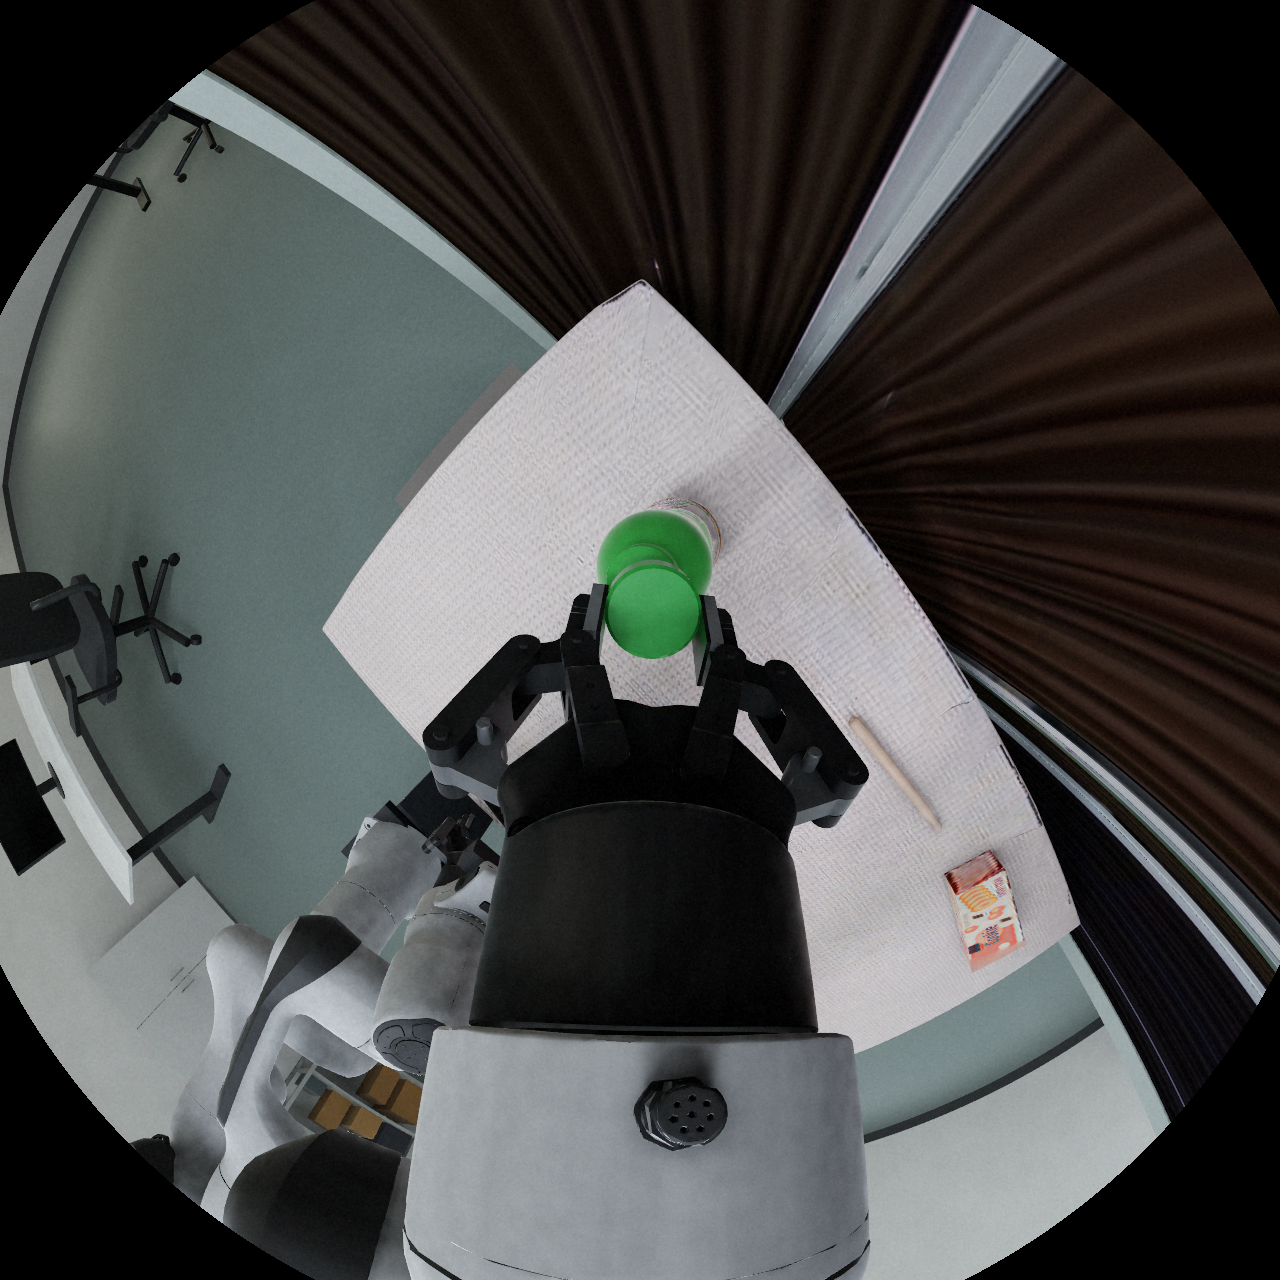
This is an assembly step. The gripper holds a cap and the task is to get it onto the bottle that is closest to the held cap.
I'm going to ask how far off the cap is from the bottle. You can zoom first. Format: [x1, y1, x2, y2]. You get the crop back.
[570, 510, 770, 710]
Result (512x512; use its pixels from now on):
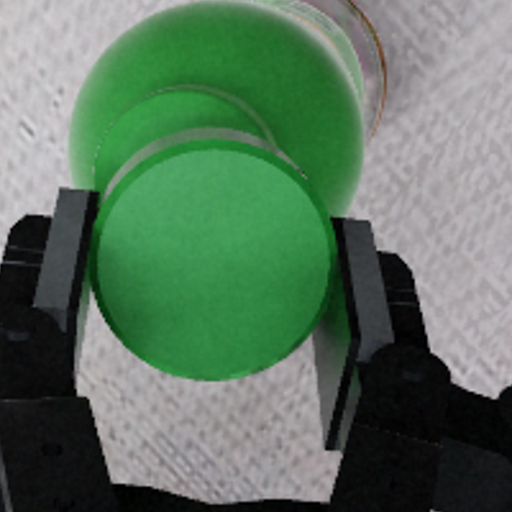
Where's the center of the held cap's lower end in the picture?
[209, 242]
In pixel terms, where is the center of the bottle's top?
[182, 184]
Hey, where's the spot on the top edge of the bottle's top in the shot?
[182, 91]
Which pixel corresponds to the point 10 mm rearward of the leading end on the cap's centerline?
[211, 254]
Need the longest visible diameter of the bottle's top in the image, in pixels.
185
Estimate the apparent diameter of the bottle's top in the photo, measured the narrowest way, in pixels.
177
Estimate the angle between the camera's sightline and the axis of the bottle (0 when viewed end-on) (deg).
12.1
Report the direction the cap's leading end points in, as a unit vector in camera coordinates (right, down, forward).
[-0.02, -0.28, 0.96]
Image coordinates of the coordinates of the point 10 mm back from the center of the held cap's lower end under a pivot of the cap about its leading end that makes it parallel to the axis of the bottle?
[202, 254]
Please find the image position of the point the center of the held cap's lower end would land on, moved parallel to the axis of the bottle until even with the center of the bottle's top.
[216, 230]
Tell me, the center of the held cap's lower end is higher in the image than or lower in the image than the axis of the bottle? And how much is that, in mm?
8 mm lower
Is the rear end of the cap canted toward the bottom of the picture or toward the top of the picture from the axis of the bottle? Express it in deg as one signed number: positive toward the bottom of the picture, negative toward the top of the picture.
0.3
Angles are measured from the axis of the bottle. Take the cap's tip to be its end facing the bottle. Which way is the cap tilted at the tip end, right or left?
Left
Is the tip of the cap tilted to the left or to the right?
The tip is tilted to the left.
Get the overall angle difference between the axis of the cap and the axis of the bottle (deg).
9.0
